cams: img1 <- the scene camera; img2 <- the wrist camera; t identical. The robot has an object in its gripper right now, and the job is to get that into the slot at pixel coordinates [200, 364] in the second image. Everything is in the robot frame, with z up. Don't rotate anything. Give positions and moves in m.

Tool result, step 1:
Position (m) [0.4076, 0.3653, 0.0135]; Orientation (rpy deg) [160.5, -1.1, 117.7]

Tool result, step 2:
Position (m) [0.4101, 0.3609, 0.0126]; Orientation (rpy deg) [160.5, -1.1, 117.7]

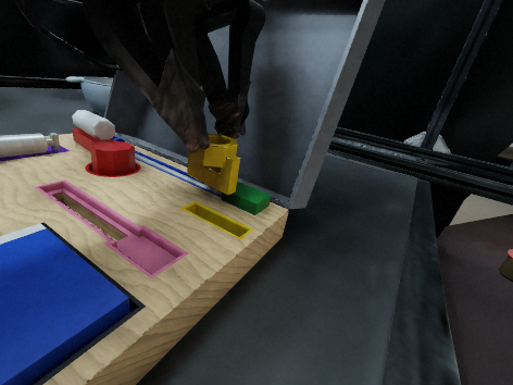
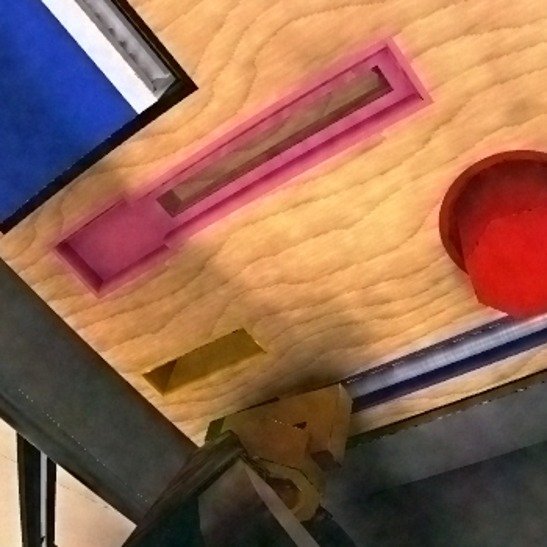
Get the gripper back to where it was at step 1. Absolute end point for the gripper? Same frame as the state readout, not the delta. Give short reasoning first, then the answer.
Now at [0.4101, 0.3609, 0.0126]
Move by [-0.0025, 0.0044, 0.0009]
x: 0.4101 - 0.0025 = 0.4076
y: 0.3609 + 0.0044 = 0.3653
z: 0.0126 + 0.0009 = 0.0135
Answer: [0.4076, 0.3653, 0.0135]
